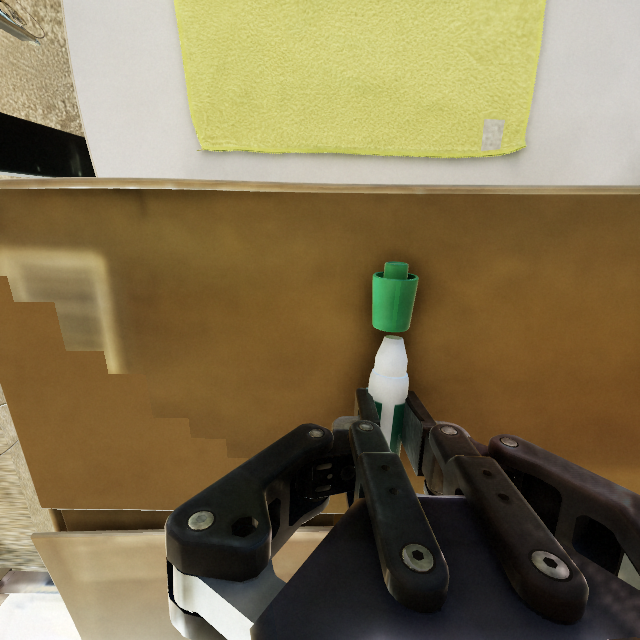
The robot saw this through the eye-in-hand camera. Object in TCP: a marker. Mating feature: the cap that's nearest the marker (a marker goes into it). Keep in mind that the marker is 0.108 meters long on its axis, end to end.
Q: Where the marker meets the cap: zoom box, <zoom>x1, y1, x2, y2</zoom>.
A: <zoom>320, 300, 460, 440</zoom>
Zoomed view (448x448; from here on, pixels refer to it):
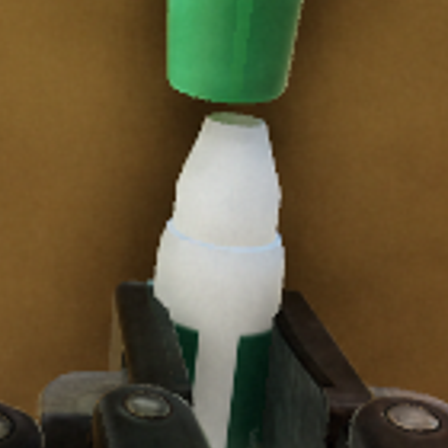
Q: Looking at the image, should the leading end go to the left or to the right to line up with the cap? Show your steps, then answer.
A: Leading end at (236, 119), cap at (226, 83)
Gap along the axis ≈ 5.1 mm
Pushed straight in, it lands at (239, 85)
Its miss has a component of 14.1 px to the right
Scale that way ≈ 7.33 px/mm
Offset = 14.1 / 7.33 = 1.9 mm
=> left
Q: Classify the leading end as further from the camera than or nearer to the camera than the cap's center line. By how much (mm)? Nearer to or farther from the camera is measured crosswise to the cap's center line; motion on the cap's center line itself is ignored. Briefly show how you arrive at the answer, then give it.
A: Leading end at (236, 119), cap at (226, 83)
Gap along the axis ≈ 5.1 mm
Pushed straight in, it lands at (239, 85)
Its miss has a component of 0.8 px nearer to the camera
Scale that way ≈ 2.29 px/mm
Offset = 0.8 / 2.29 = 0.3 mm
=> nearer, 0.3 mm
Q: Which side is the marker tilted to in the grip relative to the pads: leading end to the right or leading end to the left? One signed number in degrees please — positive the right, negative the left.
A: +1
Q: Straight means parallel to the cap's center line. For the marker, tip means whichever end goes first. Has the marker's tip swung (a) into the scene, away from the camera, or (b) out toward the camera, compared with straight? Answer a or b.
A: a
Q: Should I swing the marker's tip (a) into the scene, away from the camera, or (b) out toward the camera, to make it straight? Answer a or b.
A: b
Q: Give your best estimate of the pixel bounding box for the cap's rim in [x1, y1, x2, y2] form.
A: [173, 67, 279, 102]
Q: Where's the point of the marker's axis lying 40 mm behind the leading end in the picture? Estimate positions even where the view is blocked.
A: (205, 383)
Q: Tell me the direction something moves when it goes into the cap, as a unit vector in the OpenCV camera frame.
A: [0.03, -0.95, -0.31]
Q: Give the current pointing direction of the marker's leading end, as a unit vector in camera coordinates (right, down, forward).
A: [0.07, -0.98, -0.18]
